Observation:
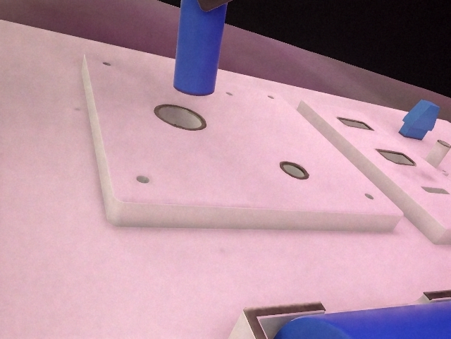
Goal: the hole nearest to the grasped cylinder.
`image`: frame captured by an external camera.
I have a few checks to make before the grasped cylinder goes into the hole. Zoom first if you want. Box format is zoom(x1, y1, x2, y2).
zoom(70, 0, 270, 200)
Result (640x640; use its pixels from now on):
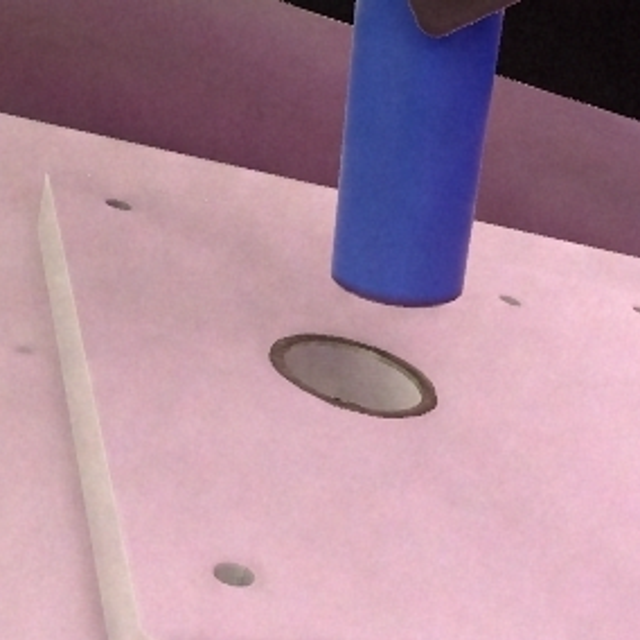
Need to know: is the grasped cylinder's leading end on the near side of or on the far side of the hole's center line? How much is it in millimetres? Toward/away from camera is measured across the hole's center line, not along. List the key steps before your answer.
Lower end at (396, 285), hole at (354, 374)
Gap along the axis ≈ 12.6 mm
Pushed straight in, it lands at (367, 378)
Its miss has a component of 0.5 px to the far side
Scale that way ≈ 3.16 px/mm
Offset = 0.5 / 3.16 = 0.2 mm
Answer: 0.2 mm to the far side
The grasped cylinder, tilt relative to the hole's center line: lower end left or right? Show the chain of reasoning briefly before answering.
Lower end at (396, 285)
20 mm back along its center line: (417, 114)
If it were straight, that would be at (447, 121)
The difference has a component of 31.3 px left
At about 9.0 px/mm, that's 31.3 / 9.0 = 3.5 mm
Its tail end leans asin(3.5 / 20) = 10° that way, so its lower end points right
Answer: right
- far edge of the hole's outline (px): (363, 348)
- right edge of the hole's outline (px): (423, 396)
